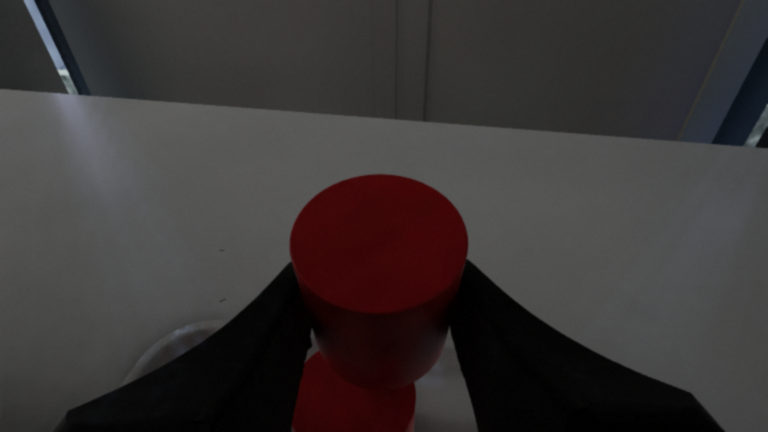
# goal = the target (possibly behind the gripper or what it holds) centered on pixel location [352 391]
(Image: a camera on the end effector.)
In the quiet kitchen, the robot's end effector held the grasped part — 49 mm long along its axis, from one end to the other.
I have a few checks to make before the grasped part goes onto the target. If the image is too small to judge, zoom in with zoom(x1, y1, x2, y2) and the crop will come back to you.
zoom(210, 102, 540, 432)
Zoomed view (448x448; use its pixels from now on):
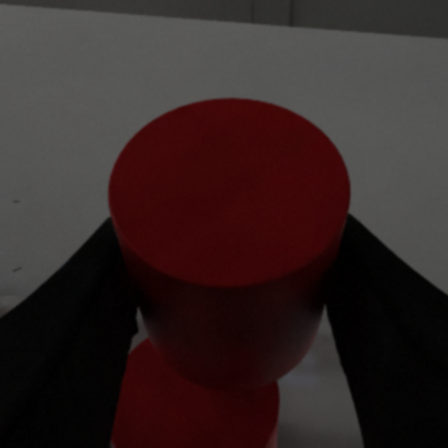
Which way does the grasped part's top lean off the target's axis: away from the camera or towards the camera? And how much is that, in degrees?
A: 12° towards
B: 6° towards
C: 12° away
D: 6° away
A
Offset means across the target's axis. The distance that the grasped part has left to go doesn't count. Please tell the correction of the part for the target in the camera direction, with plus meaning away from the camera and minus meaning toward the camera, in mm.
-10.9 mm
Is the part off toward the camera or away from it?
away
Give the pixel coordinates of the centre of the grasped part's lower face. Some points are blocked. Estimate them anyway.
(232, 300)
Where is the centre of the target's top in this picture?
(193, 393)
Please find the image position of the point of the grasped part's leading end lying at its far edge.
(225, 227)
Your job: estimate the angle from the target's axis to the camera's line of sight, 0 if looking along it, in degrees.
30°
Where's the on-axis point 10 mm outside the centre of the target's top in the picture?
(191, 371)
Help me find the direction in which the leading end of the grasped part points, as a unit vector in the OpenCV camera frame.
[0.01, 0.67, 0.74]
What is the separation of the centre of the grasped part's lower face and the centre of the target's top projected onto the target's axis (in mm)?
22.5 mm
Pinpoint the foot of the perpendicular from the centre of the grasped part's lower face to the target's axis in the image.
(188, 341)
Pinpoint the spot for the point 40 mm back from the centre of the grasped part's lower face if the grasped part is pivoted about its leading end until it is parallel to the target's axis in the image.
(229, 176)
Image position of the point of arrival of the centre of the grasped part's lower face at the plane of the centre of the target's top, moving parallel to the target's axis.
(233, 352)
